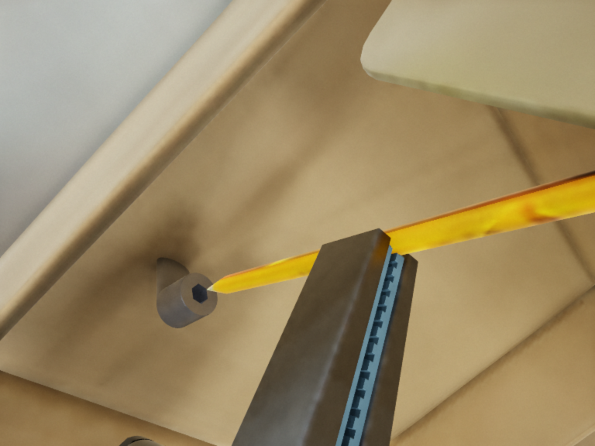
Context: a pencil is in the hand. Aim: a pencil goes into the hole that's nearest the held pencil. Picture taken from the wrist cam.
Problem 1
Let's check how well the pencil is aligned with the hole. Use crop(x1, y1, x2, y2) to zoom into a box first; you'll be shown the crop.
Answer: crop(180, 230, 280, 330)
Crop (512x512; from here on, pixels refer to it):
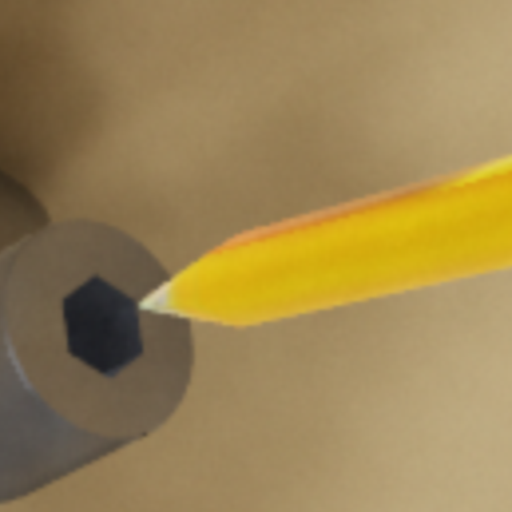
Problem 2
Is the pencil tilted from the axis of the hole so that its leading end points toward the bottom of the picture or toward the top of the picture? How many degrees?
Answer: Up, 7°
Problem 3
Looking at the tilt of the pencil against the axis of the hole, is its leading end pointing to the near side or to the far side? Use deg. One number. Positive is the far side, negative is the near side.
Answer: +18
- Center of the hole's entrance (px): (103, 326)
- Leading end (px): (141, 305)
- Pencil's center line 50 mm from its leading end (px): (433, 230)
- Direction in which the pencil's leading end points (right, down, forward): [-0.60, 0.23, 0.76]
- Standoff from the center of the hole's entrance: 6.0 mm
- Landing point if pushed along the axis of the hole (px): (101, 326)
